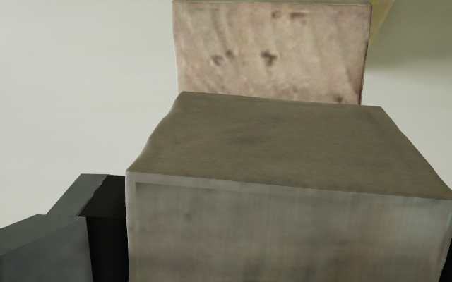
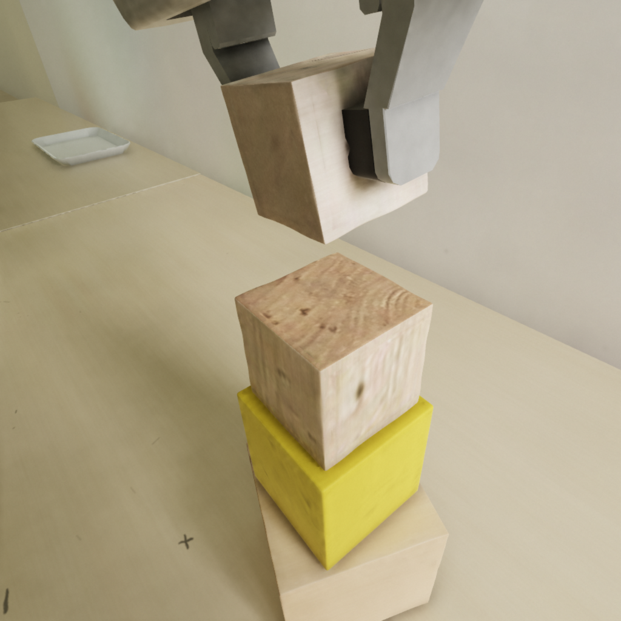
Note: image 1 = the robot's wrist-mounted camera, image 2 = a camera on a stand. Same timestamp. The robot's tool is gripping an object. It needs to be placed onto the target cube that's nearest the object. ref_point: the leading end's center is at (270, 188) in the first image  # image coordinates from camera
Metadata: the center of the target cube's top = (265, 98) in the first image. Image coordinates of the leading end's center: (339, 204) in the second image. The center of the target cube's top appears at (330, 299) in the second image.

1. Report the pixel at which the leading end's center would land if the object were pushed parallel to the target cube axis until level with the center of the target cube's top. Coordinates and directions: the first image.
(283, 129)
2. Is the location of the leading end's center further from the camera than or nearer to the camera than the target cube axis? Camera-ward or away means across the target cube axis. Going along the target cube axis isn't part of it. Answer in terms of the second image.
Further
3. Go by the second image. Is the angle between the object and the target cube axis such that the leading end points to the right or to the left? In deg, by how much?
Right, 9°
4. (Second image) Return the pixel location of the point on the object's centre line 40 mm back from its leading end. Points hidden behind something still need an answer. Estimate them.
(314, 64)
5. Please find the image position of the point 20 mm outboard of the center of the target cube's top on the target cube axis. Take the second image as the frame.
(329, 248)
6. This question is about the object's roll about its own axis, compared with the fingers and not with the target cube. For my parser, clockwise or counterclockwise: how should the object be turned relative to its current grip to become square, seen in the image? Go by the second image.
counterclockwise
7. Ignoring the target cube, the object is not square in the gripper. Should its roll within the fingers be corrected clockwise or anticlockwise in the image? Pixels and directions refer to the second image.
Anticlockwise
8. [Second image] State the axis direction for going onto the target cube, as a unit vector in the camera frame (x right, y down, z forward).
[0.05, 0.80, 0.60]
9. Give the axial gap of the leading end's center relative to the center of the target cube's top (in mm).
30.7 mm
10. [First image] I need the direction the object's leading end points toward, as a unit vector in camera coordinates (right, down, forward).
[0.08, -0.35, 0.93]
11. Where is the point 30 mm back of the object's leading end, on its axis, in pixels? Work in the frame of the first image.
(272, 274)
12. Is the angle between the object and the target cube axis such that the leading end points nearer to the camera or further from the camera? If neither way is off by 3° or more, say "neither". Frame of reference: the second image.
neither
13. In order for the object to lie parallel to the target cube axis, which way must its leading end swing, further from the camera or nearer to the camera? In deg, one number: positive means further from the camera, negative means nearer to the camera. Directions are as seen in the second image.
+2
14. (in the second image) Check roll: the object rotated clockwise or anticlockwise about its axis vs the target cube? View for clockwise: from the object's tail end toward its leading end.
Clockwise
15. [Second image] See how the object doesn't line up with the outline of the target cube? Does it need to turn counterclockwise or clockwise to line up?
counterclockwise
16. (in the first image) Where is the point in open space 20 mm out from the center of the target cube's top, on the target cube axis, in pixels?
(254, 129)
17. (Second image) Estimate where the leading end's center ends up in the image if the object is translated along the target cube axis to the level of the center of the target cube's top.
(339, 284)
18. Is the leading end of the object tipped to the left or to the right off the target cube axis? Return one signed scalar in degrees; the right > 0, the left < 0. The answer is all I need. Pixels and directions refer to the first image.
-6
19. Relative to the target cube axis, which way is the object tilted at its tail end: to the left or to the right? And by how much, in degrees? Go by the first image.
Right, 6°
